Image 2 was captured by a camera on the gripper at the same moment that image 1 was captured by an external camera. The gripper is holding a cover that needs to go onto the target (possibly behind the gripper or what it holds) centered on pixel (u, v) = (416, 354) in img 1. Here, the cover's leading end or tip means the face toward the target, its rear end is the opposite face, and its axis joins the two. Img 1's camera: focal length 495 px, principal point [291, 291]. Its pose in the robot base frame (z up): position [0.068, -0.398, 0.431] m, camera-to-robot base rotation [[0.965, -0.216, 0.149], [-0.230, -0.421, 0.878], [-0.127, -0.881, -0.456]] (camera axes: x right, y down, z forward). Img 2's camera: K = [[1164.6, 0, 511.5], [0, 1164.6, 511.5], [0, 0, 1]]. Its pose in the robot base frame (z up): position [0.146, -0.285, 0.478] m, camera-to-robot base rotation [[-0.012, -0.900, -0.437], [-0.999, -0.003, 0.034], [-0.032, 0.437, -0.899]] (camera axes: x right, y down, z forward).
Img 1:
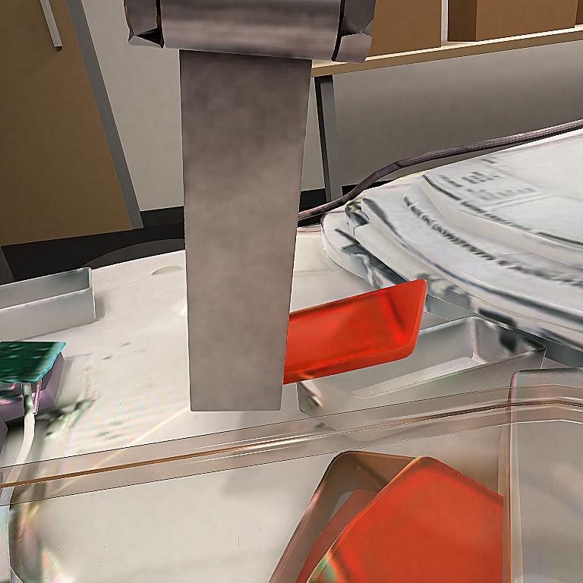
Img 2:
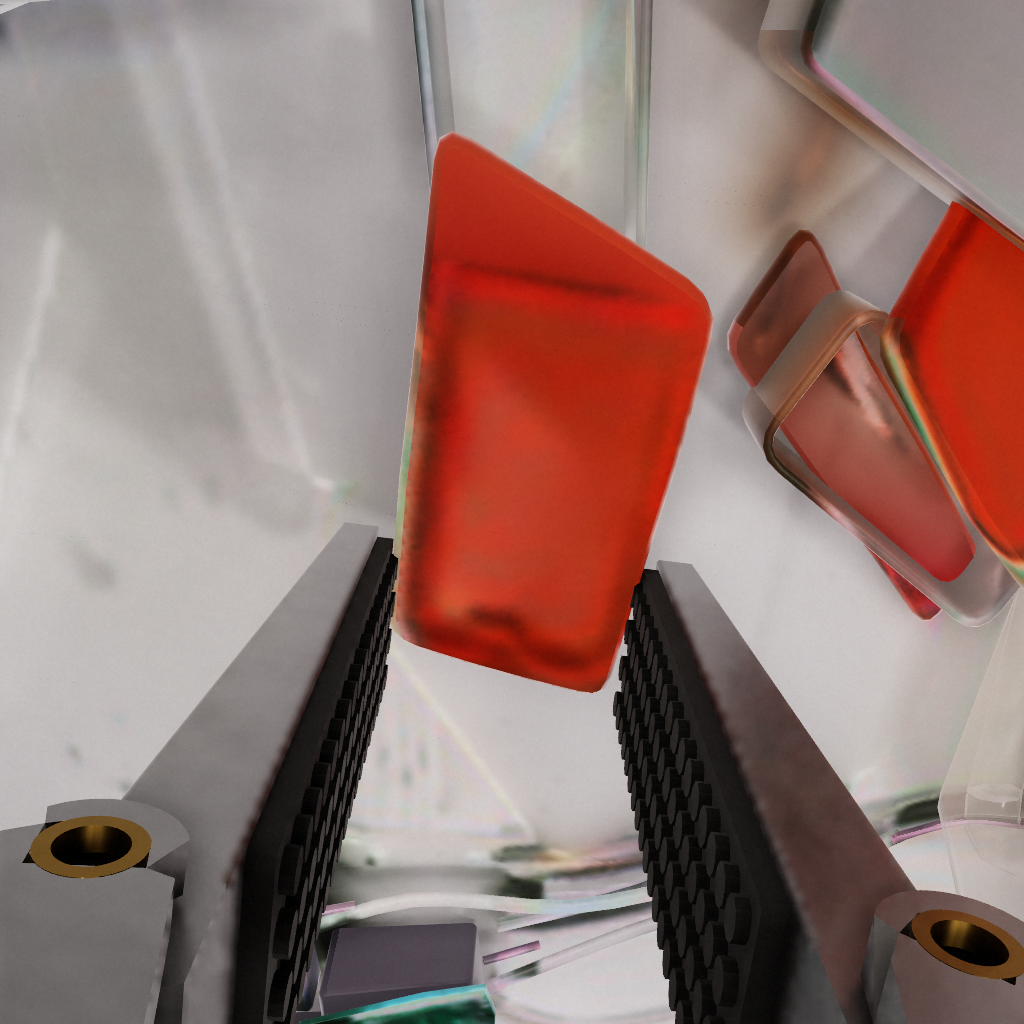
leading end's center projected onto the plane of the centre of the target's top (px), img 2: [541, 404]
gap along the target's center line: 12.1 mm
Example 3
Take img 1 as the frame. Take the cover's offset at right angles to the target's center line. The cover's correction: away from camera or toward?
Away from the camera.
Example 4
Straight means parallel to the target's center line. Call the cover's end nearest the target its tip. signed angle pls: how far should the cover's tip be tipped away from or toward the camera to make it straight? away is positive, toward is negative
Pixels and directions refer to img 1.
-2°
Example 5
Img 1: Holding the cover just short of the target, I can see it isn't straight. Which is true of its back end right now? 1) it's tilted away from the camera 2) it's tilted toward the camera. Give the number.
2
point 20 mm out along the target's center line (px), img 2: [531, 211]
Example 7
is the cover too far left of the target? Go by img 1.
yes
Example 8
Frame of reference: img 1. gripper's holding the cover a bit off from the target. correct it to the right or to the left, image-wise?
to the right
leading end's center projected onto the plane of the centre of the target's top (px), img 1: [329, 378]
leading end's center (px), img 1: [325, 344]
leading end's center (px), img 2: [540, 441]
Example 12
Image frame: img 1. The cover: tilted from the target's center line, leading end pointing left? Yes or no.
no
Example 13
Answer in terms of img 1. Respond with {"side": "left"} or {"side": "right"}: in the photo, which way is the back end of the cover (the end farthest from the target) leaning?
{"side": "left"}
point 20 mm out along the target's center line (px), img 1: [415, 296]
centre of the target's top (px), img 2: [534, 175]
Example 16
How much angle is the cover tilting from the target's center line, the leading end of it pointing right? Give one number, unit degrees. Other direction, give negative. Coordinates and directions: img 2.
0
